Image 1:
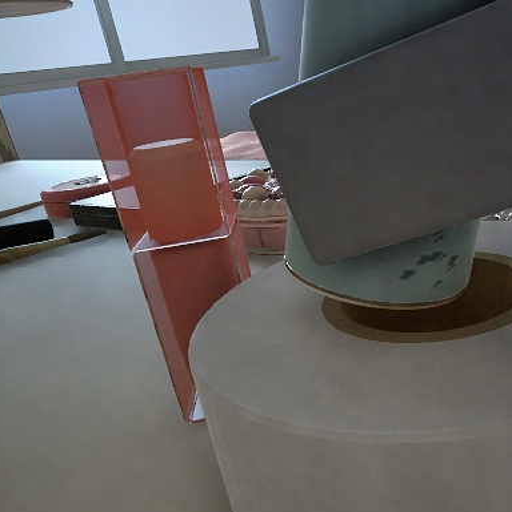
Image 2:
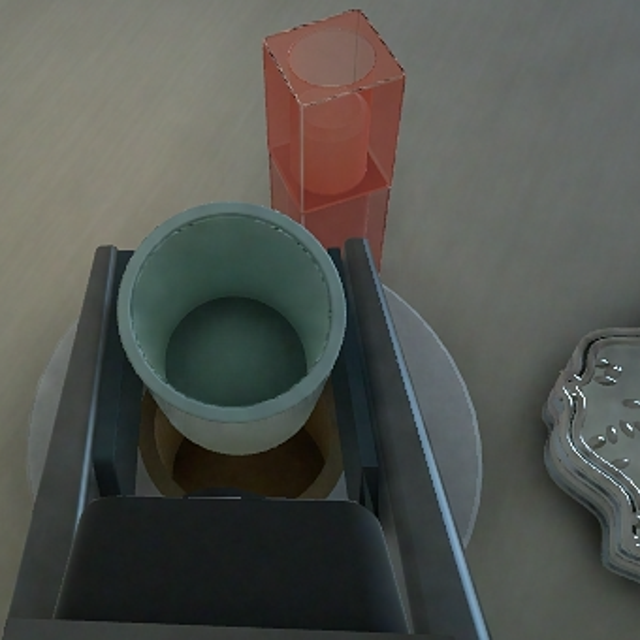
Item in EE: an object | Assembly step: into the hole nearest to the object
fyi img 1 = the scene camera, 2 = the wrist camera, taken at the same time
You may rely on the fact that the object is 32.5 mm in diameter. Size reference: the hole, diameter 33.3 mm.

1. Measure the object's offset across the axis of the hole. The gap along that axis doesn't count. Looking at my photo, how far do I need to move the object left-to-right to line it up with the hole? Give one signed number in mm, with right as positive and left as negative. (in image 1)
+9.5 mm
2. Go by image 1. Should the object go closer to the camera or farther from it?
Closer
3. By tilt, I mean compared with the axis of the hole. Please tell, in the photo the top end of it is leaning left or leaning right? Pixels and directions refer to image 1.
right
